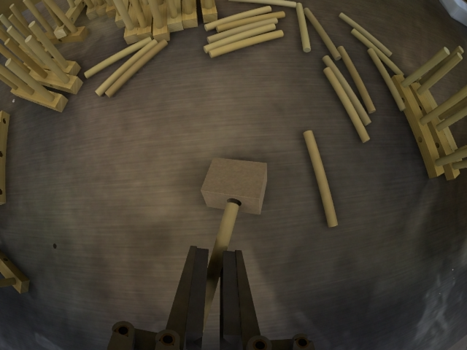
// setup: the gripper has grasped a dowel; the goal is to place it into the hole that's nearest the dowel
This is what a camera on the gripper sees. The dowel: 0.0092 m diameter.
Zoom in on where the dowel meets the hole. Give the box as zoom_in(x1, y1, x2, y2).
zoom_in(190, 160, 290, 260)
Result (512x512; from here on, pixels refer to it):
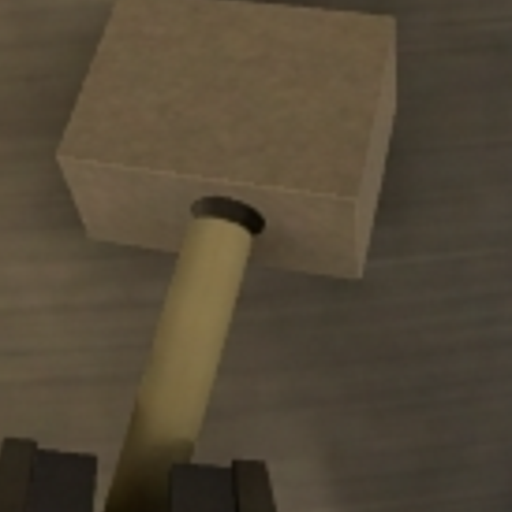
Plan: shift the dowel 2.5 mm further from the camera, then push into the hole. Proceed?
No. Tilt the dowel's back end 7.9° nearer to the camera, pivoting on its leading end. Then make that move, and push it straight in.
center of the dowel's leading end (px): (221, 229)
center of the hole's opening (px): (228, 217)
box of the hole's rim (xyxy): [191, 195, 265, 237]
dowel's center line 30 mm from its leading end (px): (164, 427)
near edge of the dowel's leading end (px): (224, 217)
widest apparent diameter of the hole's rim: 76 px
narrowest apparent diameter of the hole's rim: 37 px
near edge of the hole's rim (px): (233, 198)
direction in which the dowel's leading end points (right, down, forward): [0.25, -0.84, 0.47]
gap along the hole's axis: 3.7 mm
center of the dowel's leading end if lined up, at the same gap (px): (222, 238)
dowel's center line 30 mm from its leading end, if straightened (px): (166, 419)
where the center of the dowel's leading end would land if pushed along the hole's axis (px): (227, 208)
